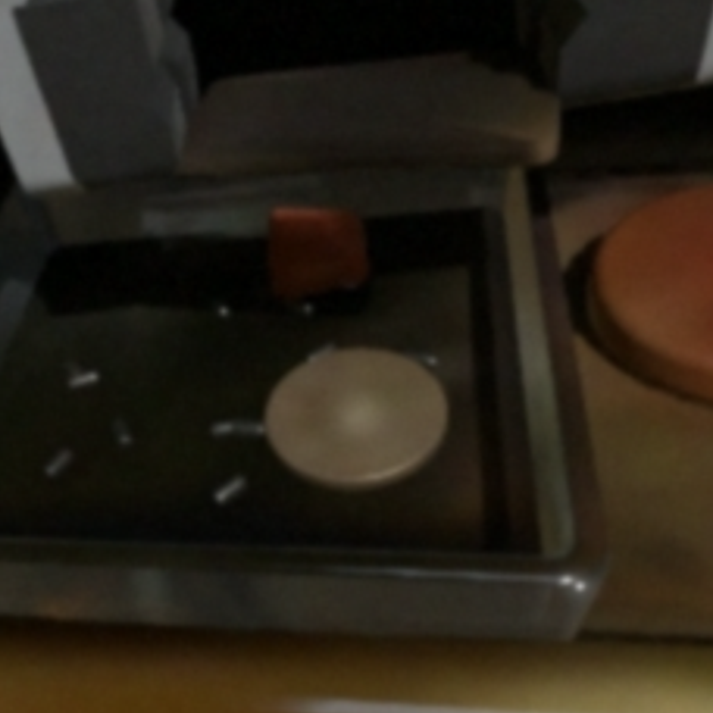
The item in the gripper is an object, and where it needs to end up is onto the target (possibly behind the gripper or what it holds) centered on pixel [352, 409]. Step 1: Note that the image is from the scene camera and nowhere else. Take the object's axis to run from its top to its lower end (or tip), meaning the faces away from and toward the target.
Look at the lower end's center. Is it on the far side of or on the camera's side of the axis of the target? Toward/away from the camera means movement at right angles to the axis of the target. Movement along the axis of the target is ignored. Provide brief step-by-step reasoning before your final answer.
Lower end at (356, 127), target at (352, 409)
Gap along the axis ≈ 32.0 mm
Pushed straight on, it lands at (377, 384)
Its miss has a component of 22.1 px away from the camera
Scale that way ≈ 6.51 px/mm
Offset = 22.1 / 6.51 = 3.4 mm
So: far side
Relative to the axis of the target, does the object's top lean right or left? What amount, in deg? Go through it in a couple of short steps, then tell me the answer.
Lower end at (356, 127)
10 mm back along its center line: (346, 8)
If it were straight, that would be at (347, 9)
The difference has a component of 0.9 px left
At about 13.57 px/mm, that's 0.9 / 13.57 = 0.1 mm
Its top leans asin(0.1 / 10) = 1° that way, so its lower end points right
So: 1° left
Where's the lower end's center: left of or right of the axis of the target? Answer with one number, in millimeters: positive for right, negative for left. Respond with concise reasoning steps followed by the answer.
Lower end at (356, 127), target at (352, 409)
Gap along the axis ≈ 32.0 mm
Pushed straight on, it lands at (377, 384)
Its miss has a component of 27.1 px right
Scale that way ≈ 9.16 px/mm
Offset = 27.1 / 9.16 = 3.0 mm
So: 3.0
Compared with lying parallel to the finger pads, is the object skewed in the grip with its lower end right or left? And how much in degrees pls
Unclear from this view: somewhere between 25° left and 5° right. A closer look or another angle would help.
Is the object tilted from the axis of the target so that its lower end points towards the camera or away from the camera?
towards
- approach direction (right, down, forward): [0.25, 0.65, 0.72]
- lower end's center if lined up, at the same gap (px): (323, 155)
